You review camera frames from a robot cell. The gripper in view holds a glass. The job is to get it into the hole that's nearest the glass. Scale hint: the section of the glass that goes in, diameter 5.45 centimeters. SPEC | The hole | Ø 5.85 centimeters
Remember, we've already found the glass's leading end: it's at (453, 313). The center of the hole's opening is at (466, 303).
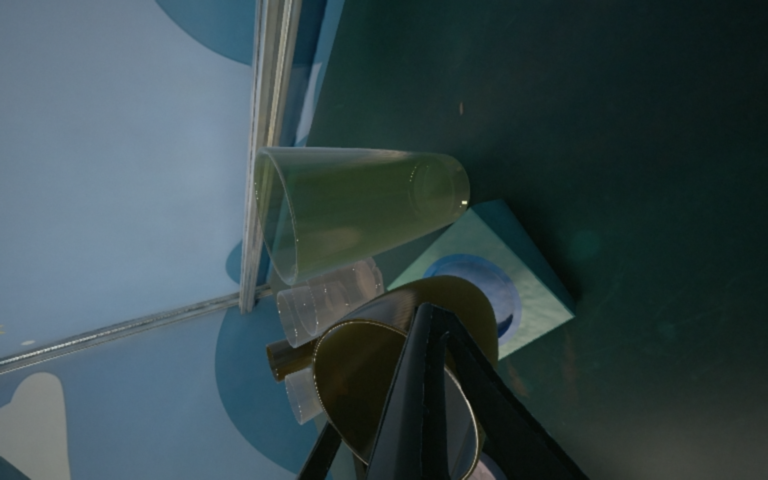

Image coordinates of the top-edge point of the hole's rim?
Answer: (469, 261)
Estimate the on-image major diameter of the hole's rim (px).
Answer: 94
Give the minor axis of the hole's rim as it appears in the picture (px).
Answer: 78
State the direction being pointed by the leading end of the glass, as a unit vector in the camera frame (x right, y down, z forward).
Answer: [0.51, -0.26, 0.82]
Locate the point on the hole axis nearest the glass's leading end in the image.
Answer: (452, 321)
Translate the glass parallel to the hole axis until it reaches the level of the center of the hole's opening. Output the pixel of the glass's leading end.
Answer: (466, 295)
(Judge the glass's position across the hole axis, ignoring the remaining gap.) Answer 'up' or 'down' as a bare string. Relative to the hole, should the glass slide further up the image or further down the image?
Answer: down
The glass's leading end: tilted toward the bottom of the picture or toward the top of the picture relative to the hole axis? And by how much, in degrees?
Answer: 1 degree up
